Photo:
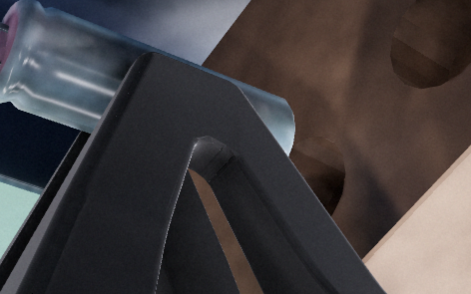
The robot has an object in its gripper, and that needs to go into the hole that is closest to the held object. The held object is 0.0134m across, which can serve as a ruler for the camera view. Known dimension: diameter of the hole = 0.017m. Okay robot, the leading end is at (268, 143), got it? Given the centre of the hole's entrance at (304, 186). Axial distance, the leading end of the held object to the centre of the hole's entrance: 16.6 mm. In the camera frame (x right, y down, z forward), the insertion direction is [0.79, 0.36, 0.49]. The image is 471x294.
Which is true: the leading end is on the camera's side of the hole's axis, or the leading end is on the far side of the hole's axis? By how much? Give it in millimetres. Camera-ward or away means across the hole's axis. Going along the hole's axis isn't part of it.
Camera's side, 8 mm
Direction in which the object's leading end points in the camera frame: [0.86, 0.32, 0.40]

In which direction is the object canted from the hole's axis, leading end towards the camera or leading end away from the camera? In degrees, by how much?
Towards, 6 deg

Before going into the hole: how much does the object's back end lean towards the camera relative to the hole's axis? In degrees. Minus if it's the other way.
-6
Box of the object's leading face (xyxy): [240, 98, 298, 188]
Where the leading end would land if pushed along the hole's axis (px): (347, 179)
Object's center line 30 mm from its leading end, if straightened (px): (94, 61)
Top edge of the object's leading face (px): (285, 98)

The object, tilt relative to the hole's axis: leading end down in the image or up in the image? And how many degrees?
Up, 4 deg

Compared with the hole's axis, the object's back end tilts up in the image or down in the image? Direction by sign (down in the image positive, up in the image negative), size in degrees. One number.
4
